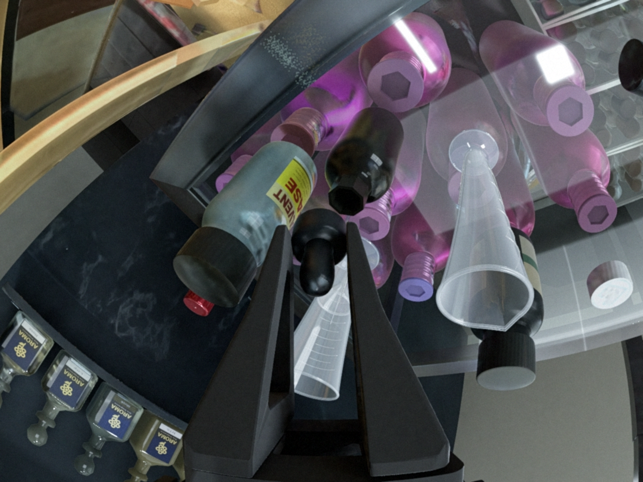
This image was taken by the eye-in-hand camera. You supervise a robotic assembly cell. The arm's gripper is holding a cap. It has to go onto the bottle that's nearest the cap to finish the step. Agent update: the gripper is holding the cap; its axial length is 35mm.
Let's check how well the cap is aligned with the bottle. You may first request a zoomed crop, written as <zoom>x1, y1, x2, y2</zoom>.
<zoom>260, 150, 420, 310</zoom>
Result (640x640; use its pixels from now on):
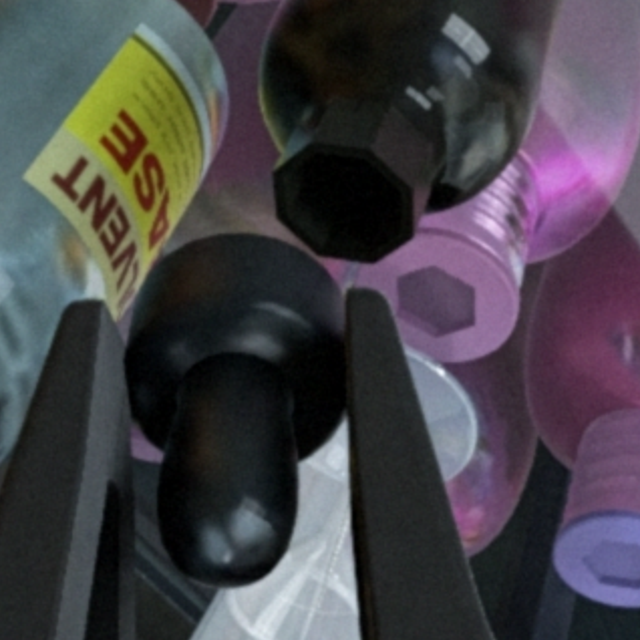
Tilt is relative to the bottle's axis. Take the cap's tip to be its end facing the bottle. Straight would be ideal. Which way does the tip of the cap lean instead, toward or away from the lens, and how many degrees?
Away from the lens, 15°
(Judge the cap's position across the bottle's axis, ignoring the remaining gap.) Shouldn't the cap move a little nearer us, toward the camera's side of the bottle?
Yes
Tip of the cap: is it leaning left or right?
Left.
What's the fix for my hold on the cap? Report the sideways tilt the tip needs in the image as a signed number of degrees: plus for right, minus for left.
12°
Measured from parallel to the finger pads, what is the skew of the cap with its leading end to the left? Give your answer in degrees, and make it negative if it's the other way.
-1
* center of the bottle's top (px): (342, 204)
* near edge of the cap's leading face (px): (274, 232)
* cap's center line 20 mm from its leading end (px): (231, 446)
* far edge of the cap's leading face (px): (210, 403)
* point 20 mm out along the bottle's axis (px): (289, 323)
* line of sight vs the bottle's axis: 40 deg
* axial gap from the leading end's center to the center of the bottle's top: 19.9 mm
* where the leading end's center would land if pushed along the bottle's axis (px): (297, 205)
